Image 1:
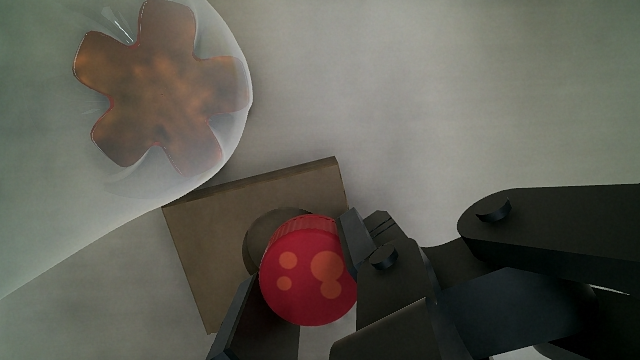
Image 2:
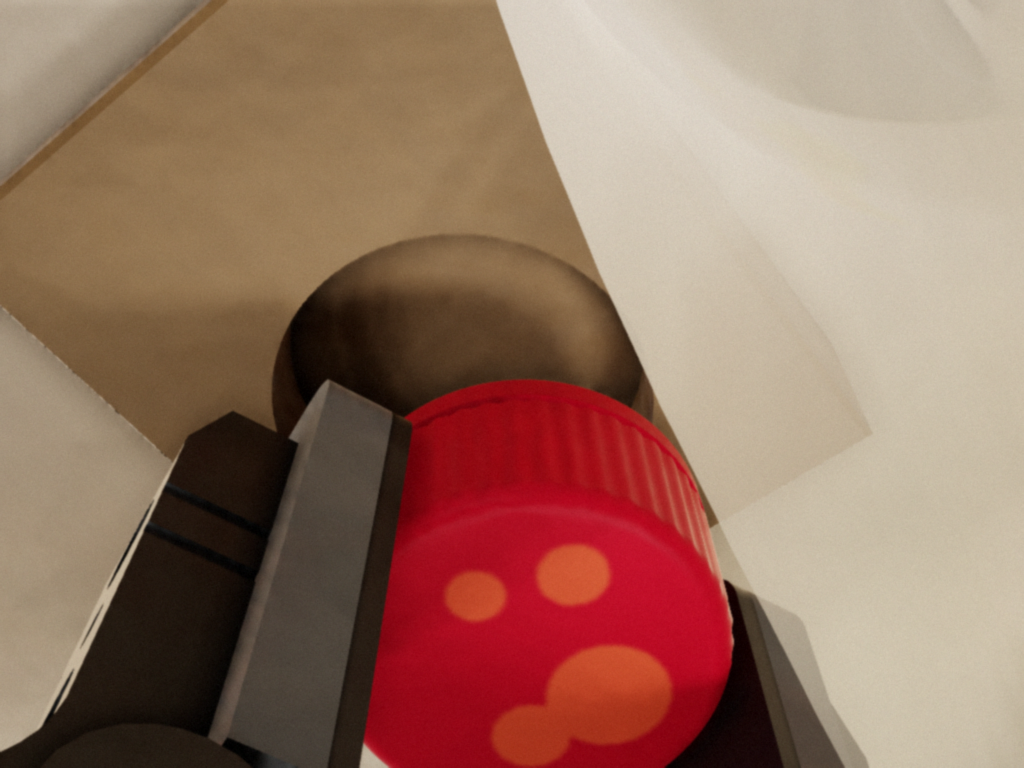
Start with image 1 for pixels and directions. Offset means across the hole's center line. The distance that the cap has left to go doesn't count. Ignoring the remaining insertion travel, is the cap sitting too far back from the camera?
No.
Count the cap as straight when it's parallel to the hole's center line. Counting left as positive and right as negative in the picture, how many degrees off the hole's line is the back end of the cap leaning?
3°
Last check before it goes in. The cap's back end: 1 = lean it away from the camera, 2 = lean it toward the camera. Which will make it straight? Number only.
1
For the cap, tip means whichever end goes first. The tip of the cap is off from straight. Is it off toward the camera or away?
away
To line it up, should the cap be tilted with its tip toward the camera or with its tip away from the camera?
Tilt it 3° with its tip toward the camera.
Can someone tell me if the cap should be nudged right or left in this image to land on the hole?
It should be nudged left.
